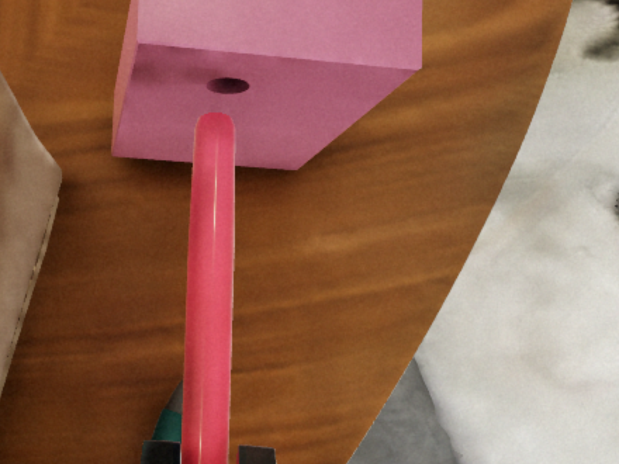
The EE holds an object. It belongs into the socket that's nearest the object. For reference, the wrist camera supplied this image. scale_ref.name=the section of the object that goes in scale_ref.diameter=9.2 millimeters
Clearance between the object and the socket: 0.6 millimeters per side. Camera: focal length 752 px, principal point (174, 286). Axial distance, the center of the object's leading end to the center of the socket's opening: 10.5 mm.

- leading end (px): (215, 116)
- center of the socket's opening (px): (227, 86)
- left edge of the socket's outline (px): (205, 85)
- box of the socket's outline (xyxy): [205, 77, 249, 93]
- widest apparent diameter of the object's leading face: 36 px
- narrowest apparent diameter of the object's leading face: 17 px
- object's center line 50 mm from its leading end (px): (208, 337)
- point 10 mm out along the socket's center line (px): (226, 127)
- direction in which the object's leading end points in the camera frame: [0.04, -0.96, 0.27]
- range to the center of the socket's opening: 18.3 cm
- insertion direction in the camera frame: [0.04, -0.99, 0.10]
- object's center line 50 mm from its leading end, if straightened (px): (207, 342)
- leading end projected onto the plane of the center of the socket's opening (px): (216, 71)
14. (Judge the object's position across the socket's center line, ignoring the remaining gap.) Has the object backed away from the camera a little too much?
No
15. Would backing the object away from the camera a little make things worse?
No
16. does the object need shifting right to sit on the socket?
yes
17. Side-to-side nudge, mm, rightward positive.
3 mm
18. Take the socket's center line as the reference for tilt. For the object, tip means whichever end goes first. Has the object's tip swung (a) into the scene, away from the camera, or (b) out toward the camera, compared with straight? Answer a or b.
a
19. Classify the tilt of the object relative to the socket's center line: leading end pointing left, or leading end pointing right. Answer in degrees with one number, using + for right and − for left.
-0.2
